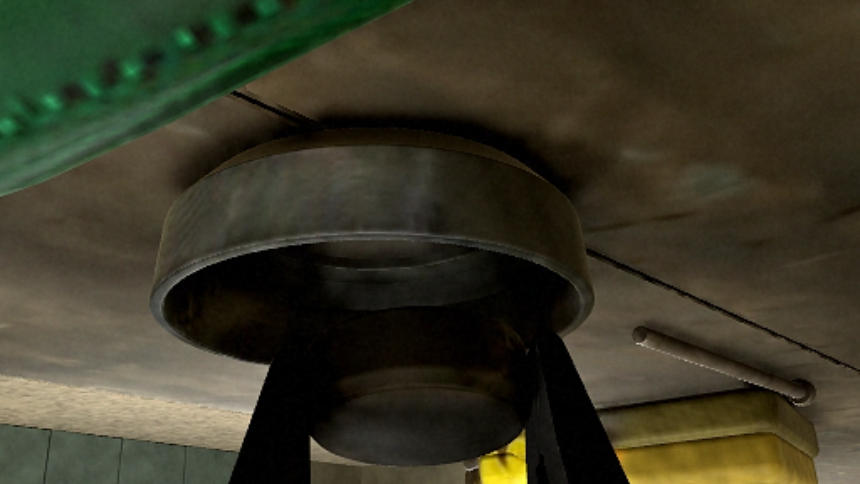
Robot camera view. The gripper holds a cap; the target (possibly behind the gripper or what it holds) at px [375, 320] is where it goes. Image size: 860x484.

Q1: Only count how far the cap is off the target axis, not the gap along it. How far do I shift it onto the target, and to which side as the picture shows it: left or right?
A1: 5.7 mm to the left
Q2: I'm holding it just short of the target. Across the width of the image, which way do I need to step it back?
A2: To the left.
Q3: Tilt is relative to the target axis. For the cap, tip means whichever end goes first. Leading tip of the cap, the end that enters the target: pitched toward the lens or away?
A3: Away
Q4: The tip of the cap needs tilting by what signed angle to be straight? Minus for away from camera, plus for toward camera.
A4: +10.9°
